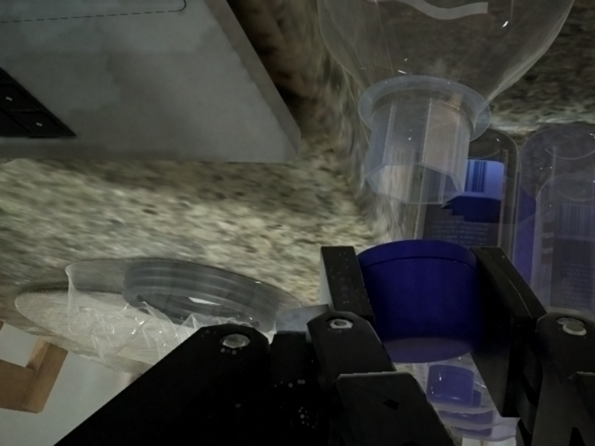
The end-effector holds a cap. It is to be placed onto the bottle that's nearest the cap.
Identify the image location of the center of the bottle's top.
[413, 184]
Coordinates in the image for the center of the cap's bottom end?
[411, 264]
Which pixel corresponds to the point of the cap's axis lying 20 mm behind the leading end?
[418, 348]
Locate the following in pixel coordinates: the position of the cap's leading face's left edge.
[348, 266]
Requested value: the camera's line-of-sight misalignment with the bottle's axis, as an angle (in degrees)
64°
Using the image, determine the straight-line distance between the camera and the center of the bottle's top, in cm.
17.3 cm
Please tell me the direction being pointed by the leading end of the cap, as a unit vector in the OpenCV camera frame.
[-0.01, -0.91, 0.42]
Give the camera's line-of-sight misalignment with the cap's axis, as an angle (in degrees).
69°
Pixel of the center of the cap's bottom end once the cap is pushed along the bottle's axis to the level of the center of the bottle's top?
[421, 190]
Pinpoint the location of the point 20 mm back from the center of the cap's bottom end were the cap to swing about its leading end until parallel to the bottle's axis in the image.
[400, 348]
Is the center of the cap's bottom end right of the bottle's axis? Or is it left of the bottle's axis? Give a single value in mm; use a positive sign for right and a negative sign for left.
+2.0
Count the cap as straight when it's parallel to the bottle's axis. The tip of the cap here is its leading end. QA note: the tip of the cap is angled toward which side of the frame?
Left
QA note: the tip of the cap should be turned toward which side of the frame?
Right
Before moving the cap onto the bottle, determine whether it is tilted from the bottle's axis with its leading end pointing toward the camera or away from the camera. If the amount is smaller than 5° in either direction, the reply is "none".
none
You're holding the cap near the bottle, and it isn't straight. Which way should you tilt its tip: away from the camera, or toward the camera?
toward
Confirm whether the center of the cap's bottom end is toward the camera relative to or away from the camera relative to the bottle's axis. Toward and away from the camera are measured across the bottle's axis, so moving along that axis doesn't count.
Away
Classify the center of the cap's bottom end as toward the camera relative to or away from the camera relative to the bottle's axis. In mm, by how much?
Away, 2.7 mm
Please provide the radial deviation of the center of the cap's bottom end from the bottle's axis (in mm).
3.4 mm
